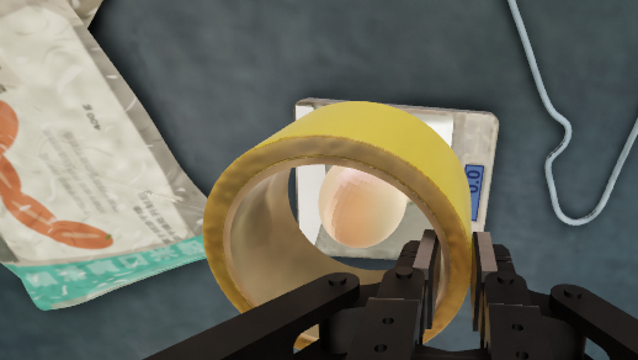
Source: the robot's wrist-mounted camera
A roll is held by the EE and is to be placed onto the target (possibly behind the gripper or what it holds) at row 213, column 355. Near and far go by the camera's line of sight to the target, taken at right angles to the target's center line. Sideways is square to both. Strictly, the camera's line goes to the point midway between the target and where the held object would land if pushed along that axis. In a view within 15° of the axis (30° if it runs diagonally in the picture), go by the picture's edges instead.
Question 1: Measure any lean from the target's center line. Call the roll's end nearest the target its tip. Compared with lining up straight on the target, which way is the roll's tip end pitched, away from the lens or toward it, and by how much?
Toward the lens, 7.5°

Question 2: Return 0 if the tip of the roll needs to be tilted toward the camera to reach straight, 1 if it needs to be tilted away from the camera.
1

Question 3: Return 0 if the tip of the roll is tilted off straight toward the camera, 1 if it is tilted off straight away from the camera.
0

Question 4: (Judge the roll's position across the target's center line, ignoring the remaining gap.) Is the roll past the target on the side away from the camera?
No

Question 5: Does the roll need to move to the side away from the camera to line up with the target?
Yes

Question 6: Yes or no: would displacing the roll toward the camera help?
No

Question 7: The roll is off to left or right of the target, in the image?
Right

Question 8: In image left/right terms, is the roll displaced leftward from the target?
No

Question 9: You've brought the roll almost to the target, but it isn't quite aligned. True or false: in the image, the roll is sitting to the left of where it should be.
False
